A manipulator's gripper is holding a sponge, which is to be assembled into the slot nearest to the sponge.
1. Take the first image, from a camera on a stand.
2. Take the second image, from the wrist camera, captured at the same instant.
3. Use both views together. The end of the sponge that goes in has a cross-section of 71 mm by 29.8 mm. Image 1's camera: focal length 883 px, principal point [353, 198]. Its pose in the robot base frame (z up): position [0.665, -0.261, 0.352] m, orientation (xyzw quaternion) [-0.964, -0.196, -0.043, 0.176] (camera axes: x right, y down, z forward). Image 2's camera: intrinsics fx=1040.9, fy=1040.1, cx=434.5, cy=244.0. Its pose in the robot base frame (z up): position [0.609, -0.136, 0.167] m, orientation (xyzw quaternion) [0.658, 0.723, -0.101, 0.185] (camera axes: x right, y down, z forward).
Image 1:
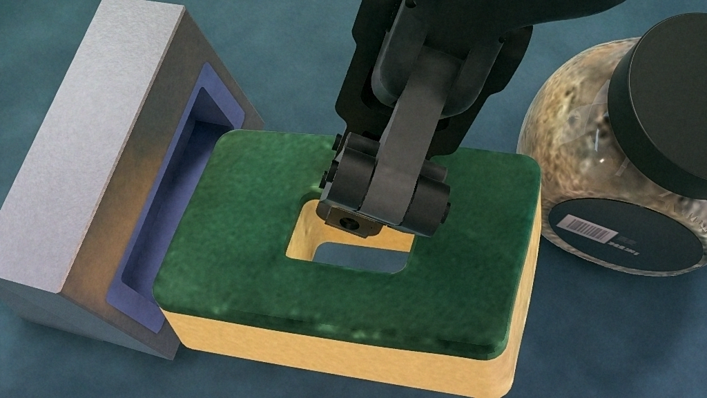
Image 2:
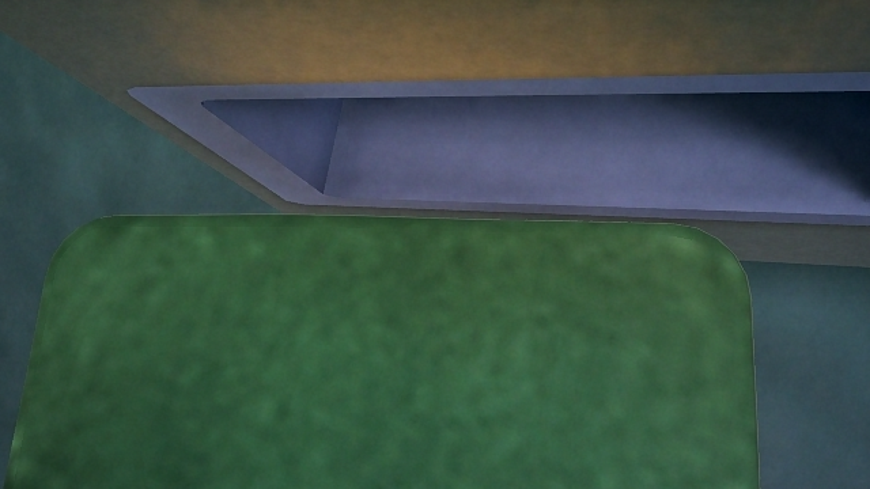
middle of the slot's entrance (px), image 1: [182, 198]
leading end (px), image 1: [198, 232]
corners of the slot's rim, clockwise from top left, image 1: [201, 84], [235, 128], [162, 310], [119, 280]
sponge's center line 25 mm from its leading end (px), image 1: [266, 241]
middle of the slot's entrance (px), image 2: [538, 157]
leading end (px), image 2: [411, 252]
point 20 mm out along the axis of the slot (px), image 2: [511, 329]
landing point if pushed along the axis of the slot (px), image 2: [431, 143]
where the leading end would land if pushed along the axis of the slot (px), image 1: [165, 224]
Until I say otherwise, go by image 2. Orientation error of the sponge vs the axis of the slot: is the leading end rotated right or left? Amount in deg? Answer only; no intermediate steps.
6 degrees left
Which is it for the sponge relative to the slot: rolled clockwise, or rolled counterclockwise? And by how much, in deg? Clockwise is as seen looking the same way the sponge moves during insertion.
14 degrees clockwise
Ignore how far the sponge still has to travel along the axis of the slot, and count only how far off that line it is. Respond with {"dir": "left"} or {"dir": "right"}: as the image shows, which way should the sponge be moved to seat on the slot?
{"dir": "right"}
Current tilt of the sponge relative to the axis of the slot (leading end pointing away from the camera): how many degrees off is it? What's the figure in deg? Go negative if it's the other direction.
1
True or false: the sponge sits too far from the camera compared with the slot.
True
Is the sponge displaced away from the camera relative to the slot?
Yes
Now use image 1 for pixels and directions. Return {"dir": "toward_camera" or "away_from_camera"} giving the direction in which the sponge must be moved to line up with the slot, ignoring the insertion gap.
{"dir": "away_from_camera"}
